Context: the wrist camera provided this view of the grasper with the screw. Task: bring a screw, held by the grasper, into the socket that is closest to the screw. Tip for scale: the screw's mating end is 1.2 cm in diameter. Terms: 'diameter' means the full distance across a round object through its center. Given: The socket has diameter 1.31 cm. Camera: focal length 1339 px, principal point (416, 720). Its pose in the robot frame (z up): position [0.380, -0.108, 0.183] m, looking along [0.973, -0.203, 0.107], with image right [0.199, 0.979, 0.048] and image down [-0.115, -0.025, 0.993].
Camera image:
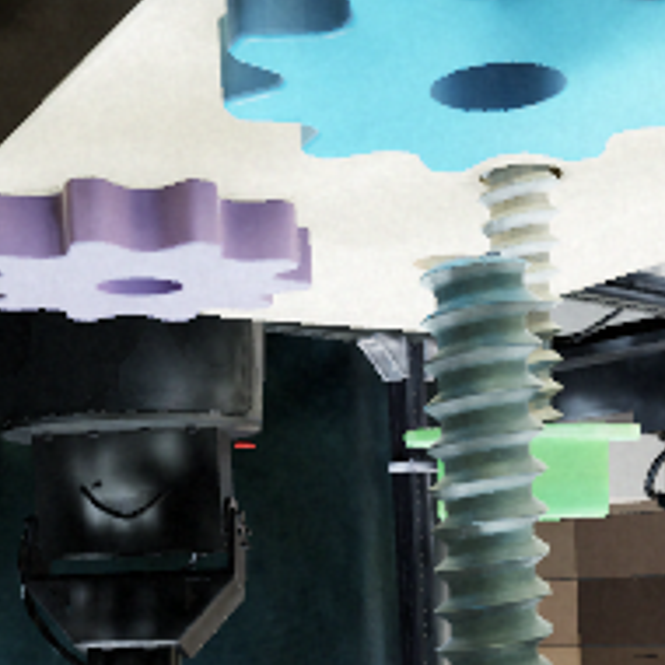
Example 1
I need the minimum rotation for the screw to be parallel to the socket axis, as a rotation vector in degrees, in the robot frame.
[-1, -4, 0]

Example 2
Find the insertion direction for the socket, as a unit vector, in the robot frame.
[0.00, 0.00, -1.00]

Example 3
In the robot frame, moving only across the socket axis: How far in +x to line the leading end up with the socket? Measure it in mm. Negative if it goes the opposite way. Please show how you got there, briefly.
Move right ≈ 3.1 mm, along [0.14, 0.99, 0.00]
Move away from the camera ≈ 2.1 mm, along [0.99, -0.14, 0.00]
x: 3.1 × 0.14 + 2.1 × 0.99 = 2.5 mm
=> 2.5

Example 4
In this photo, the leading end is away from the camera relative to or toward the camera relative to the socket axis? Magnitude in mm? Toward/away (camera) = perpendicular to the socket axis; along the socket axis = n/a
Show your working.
Leading end at (473, 263), socket at (498, 88)
Gap along the axis ≈ 16.7 mm
Pushed straight in, it lands at (465, 83)
Its miss has a component of 7.7 px toward the camera
Scale that way ≈ 3.75 px/mm
Offset = 7.7 / 3.75 = 2.1 mm
=> Toward, 2.1 mm

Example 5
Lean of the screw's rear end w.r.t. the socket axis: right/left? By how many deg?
0 degrees

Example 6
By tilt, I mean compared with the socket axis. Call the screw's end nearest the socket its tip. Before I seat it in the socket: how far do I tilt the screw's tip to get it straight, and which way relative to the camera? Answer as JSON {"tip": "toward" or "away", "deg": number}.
{"tip": "away", "deg": 4}

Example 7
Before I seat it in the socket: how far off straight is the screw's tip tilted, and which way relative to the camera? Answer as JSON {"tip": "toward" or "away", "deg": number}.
{"tip": "toward", "deg": 4}

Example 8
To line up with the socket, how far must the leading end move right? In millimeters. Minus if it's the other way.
3.1

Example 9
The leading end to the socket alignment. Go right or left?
Right

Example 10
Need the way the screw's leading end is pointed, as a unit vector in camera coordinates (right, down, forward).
[-0.05, -0.98, -0.17]

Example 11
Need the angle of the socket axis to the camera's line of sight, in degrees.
71 degrees

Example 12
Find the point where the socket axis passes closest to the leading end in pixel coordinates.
(505, 266)
